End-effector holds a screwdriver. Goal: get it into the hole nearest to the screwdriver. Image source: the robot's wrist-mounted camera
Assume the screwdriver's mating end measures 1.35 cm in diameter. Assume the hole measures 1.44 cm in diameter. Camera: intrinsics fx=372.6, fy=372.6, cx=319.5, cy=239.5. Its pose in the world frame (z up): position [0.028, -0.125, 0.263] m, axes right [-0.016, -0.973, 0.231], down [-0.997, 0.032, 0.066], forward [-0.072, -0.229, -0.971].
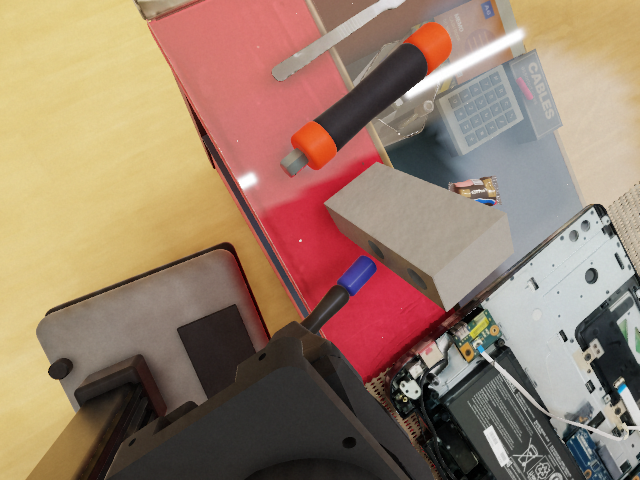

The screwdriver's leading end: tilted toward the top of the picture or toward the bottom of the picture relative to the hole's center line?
up
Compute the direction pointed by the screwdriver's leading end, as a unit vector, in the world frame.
[0.61, -0.75, -0.26]
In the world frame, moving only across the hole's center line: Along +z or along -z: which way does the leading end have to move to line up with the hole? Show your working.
Move toward the bottom of the picture ≈ -3.2 mm, along [-0.76, -0.56, 0.32]
Move to the far side ≈ -3.5 mm, along [-0.25, -0.19, -0.95]
z: -3.2 × 0.32 + -3.5 × -0.95 = 2.3 mm
=> +z
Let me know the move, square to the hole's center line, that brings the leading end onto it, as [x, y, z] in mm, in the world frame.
[3.3, 2.4, 2.3]
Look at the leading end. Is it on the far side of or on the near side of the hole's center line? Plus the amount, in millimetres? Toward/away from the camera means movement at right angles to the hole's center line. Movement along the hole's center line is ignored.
Hard to tell from this view: probably between 2.0 mm to the near side and 9.0 mm to the far side. A closer look or another angle would help.
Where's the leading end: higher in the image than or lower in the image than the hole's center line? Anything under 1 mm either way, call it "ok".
lower
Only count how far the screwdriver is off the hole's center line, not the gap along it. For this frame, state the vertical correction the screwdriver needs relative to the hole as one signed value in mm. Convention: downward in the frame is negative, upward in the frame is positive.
+3.2 mm
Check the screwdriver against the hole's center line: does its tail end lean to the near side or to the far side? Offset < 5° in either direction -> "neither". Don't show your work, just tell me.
near side
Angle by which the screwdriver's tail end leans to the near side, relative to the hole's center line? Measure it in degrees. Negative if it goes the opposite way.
13
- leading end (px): [369, 262]
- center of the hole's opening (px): [376, 249]
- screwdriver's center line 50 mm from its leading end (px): [313, 323]
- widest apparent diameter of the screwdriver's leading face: 22 px
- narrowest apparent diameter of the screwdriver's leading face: 9 px
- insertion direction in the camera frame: [0.77, -0.62, 0.14]
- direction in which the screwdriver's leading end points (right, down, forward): [0.66, -0.65, 0.38]
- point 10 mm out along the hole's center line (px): [363, 260]
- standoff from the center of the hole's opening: 7.4 mm
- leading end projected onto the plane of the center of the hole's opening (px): [378, 254]
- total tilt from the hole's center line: 15°
